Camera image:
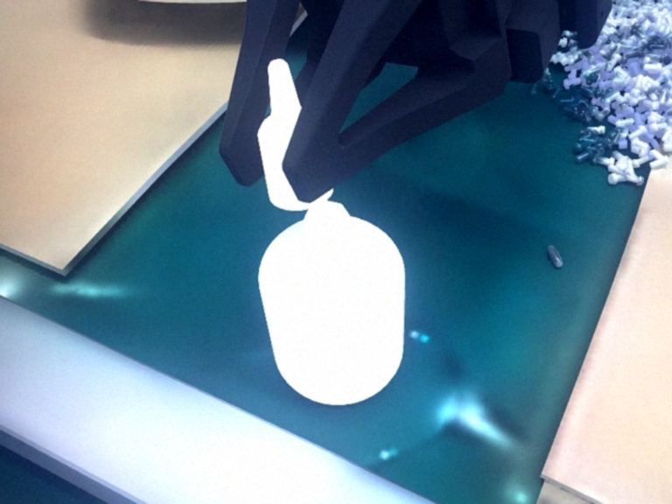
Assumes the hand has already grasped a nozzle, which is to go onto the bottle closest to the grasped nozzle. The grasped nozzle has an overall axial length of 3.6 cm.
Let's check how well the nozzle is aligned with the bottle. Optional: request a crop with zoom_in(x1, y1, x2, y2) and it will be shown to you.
zoom_in(130, 0, 450, 320)
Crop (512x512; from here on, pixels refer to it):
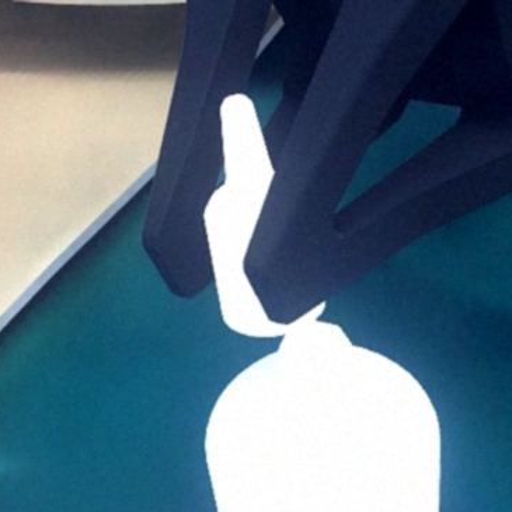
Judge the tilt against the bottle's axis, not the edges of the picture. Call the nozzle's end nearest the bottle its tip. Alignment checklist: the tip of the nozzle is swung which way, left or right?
right
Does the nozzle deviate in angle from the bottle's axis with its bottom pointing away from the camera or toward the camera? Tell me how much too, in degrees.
Toward, 14.0 degrees
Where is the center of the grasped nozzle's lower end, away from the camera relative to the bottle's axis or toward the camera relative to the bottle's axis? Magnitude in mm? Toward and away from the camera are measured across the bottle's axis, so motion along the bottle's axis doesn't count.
Toward, 5.8 mm
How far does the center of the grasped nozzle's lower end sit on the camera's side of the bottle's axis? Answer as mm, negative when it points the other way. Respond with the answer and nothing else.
5.8
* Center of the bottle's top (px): (315, 347)
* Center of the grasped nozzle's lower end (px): (274, 306)
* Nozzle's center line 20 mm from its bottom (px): (255, 199)
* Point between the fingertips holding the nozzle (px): (212, 284)
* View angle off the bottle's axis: 40.3 degrees
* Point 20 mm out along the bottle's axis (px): (309, 269)
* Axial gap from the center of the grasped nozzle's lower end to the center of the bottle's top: 18.3 mm
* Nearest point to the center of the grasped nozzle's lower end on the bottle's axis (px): (309, 277)
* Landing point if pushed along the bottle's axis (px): (282, 376)
